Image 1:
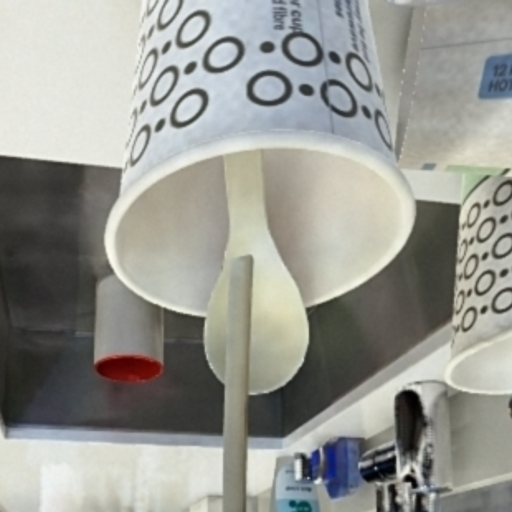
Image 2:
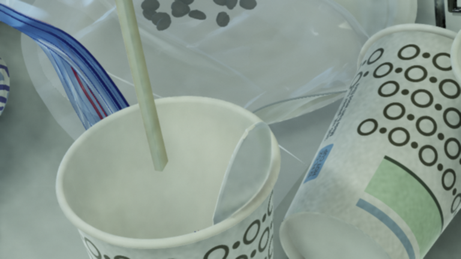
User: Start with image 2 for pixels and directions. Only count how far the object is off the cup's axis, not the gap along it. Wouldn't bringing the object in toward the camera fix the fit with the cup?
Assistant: No

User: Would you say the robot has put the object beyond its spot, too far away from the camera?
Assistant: No

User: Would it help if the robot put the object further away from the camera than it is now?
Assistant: Yes

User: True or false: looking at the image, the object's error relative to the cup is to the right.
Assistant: False
